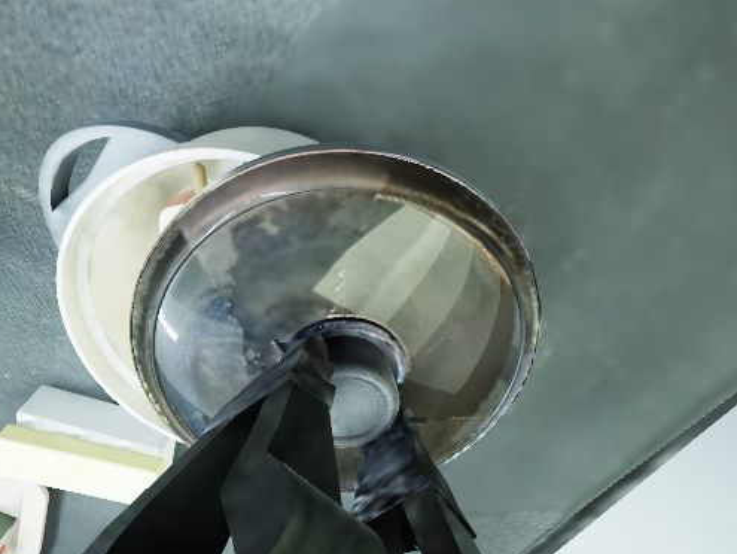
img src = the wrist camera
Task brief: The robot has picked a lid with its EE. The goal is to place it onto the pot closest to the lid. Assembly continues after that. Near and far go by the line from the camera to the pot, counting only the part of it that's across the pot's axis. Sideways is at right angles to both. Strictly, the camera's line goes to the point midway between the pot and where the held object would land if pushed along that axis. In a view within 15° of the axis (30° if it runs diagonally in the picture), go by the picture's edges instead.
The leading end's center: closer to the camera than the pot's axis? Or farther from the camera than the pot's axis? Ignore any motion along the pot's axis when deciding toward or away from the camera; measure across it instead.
closer

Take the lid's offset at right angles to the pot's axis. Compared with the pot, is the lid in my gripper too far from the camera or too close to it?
It's too close to the camera.
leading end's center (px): (340, 339)
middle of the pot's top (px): (233, 329)
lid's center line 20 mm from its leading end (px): (344, 382)
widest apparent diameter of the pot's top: 368 px
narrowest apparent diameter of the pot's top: 297 px
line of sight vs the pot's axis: 37°
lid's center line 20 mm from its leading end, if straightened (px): (331, 382)
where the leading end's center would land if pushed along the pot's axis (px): (345, 316)
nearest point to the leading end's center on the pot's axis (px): (221, 351)
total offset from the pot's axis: 3.70 cm
